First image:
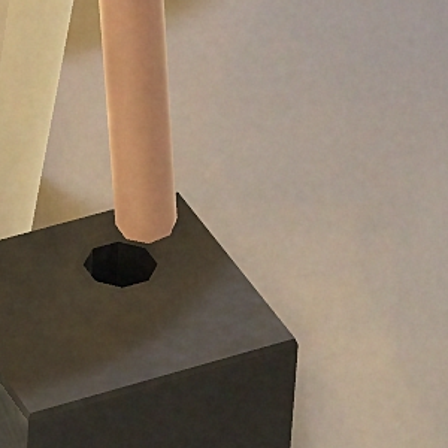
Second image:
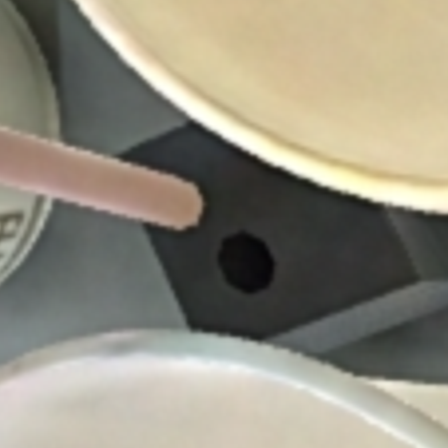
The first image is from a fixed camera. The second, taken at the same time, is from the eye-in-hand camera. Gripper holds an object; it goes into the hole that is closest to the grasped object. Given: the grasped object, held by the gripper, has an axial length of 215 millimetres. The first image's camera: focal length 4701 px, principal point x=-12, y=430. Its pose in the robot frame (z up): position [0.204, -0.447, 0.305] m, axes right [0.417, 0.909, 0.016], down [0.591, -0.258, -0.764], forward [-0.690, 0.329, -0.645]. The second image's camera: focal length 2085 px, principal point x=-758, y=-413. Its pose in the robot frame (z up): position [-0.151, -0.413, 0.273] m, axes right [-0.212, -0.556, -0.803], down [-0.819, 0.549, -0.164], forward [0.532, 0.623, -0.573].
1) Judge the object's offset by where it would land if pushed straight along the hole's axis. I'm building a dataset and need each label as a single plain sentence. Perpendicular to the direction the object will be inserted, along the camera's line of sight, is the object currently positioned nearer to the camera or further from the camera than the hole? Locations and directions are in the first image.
It is positioned nearer to the camera.
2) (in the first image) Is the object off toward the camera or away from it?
toward
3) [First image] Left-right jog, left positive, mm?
2.3 mm
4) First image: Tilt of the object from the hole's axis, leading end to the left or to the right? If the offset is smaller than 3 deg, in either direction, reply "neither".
right
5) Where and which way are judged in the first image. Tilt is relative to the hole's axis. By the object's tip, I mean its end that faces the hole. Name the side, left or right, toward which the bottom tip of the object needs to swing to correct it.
left
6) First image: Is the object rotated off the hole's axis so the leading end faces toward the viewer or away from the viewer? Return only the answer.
away
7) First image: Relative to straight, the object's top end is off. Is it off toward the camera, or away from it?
toward
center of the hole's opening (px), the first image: x=120, y=264
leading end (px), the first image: x=146, y=223
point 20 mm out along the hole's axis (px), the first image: x=127, y=95
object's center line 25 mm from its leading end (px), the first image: x=133, y=27
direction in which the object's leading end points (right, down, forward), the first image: [0.07, 0.67, 0.74]
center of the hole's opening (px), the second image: x=245, y=262
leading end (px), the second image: x=179, y=203
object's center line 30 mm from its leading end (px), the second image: x=49, y=168
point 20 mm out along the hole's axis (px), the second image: x=150, y=266
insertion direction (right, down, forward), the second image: [0.80, 0.16, 0.57]
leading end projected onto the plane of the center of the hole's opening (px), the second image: x=226, y=203
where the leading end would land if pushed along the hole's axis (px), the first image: x=142, y=307
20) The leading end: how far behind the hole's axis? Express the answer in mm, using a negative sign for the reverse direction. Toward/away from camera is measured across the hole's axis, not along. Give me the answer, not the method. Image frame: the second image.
1.2
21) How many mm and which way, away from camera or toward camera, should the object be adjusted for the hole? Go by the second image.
1.2 mm toward the camera.
